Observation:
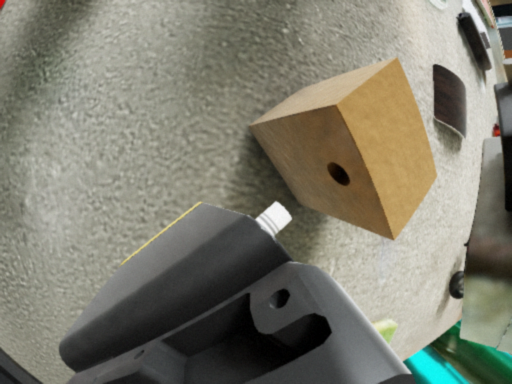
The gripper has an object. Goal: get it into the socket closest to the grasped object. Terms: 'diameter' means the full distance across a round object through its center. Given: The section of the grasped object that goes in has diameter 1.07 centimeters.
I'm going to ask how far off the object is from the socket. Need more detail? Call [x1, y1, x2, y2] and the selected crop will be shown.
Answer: [270, 120, 410, 260]
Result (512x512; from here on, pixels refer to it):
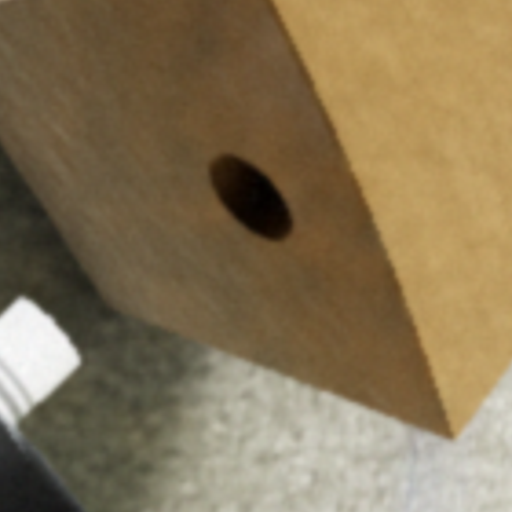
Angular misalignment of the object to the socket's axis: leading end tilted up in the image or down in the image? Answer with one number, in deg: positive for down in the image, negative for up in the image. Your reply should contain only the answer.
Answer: 0
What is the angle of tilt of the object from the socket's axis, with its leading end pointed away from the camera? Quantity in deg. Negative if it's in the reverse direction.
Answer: 0
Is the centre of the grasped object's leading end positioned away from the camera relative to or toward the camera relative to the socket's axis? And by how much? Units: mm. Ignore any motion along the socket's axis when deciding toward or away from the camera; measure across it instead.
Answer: Away, 5.3 mm
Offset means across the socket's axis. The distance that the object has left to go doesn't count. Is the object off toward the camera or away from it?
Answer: away
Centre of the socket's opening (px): (249, 198)
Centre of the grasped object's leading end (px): (48, 332)
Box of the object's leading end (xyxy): [18, 298, 79, 366]
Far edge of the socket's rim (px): (231, 214)
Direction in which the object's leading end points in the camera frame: [0.75, -0.63, 0.19]
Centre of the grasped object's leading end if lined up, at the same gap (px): (84, 356)
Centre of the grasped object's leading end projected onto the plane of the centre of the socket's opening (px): (209, 183)
